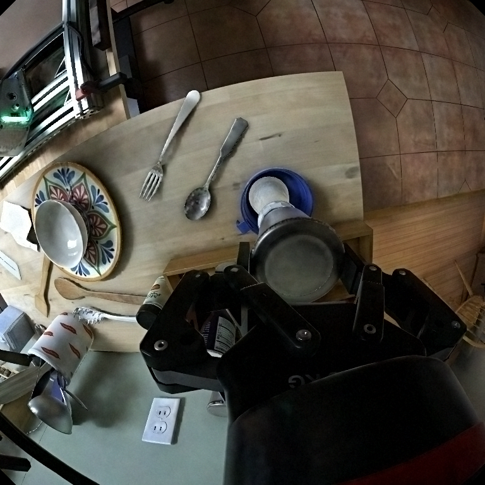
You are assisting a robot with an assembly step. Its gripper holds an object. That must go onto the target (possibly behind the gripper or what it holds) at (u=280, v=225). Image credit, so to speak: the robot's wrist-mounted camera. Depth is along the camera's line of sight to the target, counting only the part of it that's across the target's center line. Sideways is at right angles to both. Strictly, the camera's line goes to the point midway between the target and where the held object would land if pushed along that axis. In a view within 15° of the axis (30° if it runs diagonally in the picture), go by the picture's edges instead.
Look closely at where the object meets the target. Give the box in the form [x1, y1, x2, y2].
[210, 180, 330, 300]
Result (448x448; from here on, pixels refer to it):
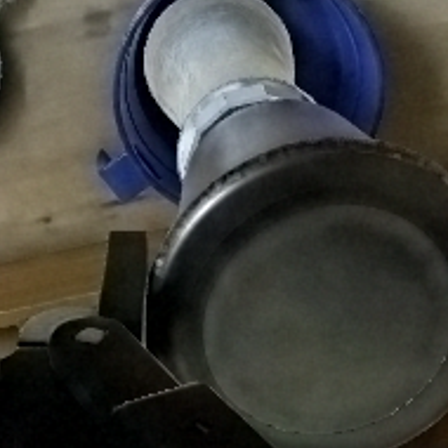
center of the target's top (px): [262, 170]
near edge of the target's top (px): [233, 100]
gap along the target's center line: 39.0 mm
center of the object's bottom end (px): [282, 197]
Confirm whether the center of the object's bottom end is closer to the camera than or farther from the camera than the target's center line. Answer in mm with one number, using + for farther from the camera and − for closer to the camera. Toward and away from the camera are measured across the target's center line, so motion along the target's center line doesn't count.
-7.2
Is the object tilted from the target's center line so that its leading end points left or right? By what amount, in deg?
0°
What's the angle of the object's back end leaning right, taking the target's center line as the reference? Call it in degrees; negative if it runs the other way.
0
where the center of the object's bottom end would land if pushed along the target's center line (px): [260, 145]
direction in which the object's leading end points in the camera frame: [0.03, -0.39, 0.92]
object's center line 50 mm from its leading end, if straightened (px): [323, 299]
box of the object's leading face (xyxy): [181, 99, 380, 288]
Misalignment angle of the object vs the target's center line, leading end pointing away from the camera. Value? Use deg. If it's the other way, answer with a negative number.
2
